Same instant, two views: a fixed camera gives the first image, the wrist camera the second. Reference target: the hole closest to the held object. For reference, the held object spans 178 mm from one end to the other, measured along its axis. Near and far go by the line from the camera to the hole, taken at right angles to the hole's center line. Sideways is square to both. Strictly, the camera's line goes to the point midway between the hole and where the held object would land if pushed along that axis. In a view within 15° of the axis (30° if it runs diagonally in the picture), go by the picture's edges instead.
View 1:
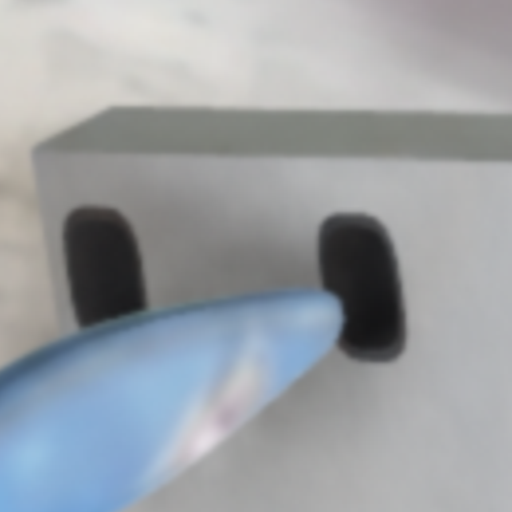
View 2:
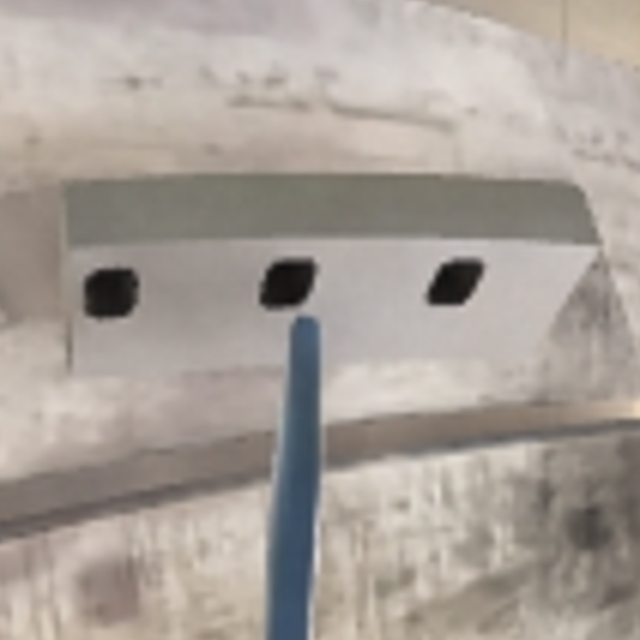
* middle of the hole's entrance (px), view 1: (362,287)
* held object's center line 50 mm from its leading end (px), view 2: (291,553)
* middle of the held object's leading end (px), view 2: (305,316)
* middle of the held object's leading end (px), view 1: (335,307)
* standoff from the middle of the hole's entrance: 8 mm
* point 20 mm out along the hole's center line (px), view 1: (263,344)
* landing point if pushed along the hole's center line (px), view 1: (376,283)
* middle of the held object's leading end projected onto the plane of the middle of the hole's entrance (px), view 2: (298,282)
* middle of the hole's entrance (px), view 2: (288,284)
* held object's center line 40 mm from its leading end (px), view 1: (71,433)

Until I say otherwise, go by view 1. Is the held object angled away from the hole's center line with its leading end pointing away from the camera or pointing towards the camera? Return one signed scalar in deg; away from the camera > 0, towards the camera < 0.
-12

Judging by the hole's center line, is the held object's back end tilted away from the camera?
yes
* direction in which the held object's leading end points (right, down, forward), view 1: [0.66, -0.33, 0.68]
